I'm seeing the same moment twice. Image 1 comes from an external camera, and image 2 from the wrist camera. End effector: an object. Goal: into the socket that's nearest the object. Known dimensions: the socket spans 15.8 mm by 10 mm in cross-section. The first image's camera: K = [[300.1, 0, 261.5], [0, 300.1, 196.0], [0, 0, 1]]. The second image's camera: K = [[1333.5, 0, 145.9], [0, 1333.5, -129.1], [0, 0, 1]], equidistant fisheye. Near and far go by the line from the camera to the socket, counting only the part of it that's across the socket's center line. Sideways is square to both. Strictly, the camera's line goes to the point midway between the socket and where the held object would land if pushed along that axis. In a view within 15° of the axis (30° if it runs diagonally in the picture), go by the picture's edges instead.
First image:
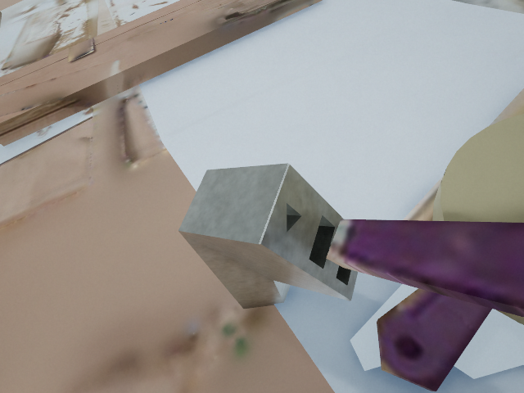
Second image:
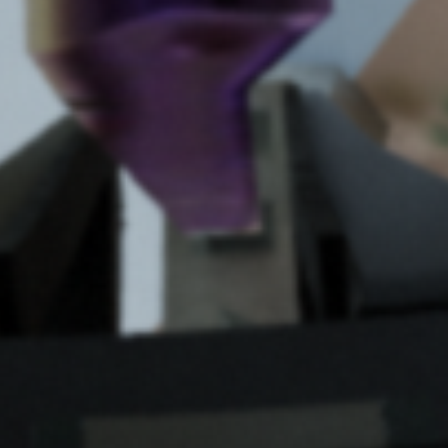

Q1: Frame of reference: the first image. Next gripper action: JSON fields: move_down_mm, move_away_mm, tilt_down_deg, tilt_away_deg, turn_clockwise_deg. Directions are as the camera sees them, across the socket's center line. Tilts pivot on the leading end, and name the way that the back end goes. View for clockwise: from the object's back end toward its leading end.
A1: {"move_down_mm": 0.4, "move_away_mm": -1.5, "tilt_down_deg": -1, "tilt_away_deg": 13, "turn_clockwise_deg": 2}
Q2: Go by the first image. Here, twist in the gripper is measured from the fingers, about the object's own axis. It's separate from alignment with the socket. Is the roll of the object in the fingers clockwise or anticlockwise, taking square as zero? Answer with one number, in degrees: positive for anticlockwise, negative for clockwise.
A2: 0.5
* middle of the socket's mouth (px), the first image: (322, 242)
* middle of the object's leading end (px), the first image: (341, 243)
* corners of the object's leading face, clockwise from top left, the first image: (339, 218), (355, 229), (343, 267), (325, 258)
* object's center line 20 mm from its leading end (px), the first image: (397, 251)
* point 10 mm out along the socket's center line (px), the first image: (350, 245)
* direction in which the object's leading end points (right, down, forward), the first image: [-0.56, 0.01, 0.83]
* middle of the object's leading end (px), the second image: (222, 210)
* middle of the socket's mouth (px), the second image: (231, 228)
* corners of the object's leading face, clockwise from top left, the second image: (183, 190), (257, 184), (261, 231), (186, 237)
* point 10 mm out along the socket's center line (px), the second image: (223, 209)
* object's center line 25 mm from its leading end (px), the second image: (211, 185)
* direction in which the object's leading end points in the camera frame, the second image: [0.13, 0.41, 0.90]
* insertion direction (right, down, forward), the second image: [0.21, 0.58, 0.79]
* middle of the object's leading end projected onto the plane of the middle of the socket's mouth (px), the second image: (227, 222)
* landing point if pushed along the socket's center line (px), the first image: (325, 241)
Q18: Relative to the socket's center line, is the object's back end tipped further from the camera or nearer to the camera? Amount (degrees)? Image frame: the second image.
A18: nearer, 12.9 degrees
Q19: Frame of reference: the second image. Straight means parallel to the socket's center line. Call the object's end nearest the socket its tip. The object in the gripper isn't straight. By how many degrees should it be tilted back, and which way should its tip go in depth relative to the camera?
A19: 12.9°, tip toward the camera
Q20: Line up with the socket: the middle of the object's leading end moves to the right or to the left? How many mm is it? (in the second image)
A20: right, 0.3 mm
